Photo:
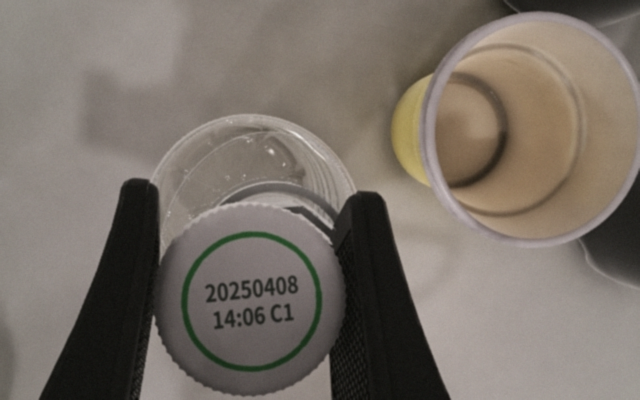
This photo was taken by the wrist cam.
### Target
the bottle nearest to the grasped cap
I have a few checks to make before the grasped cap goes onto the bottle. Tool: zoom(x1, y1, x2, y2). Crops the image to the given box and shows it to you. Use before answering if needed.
zoom(60, 60, 400, 400)
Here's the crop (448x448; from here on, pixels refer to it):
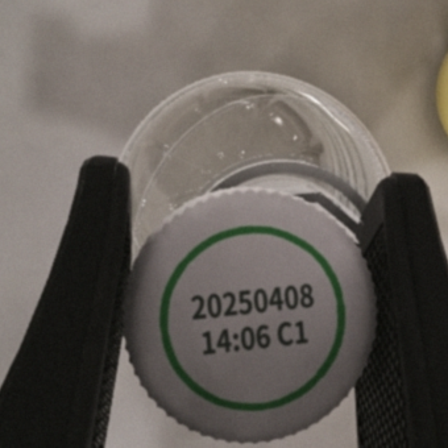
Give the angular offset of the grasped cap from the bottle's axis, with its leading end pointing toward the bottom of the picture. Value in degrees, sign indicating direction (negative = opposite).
5
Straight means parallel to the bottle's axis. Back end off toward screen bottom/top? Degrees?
Toward screen top, 5°
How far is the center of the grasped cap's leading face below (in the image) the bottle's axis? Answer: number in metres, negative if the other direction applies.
0.0021
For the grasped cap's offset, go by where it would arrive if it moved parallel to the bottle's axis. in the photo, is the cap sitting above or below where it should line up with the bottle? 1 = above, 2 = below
2
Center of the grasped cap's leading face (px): [245, 303]
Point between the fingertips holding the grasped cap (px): [253, 195]
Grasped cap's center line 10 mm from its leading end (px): [251, 313]
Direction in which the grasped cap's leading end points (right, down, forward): [-0.17, -0.01, 0.99]
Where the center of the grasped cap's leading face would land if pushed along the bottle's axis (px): [243, 298]
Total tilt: 5 degrees
